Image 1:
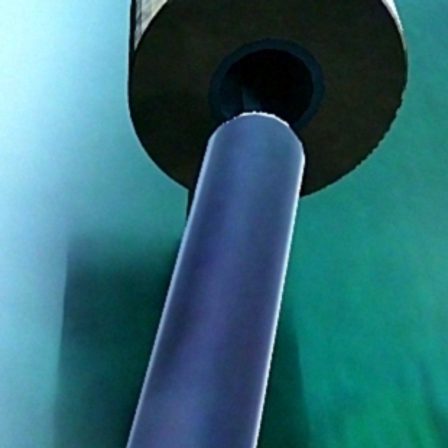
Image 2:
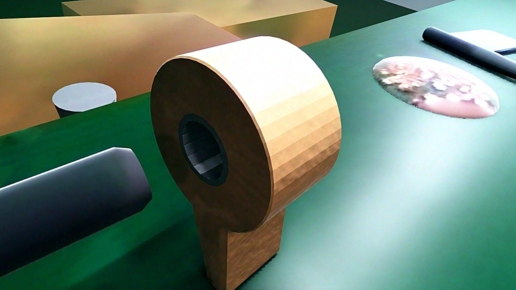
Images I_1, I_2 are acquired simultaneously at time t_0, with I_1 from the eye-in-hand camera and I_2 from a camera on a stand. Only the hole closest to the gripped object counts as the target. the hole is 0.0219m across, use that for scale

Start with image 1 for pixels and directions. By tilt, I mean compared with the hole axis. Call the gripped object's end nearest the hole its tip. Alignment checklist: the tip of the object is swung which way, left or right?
right
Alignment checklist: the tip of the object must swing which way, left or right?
left
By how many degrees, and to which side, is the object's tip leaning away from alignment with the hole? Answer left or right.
12 degrees, right
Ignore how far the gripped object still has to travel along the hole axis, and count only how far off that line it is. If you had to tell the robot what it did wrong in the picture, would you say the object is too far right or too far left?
I'd say it's too far left.
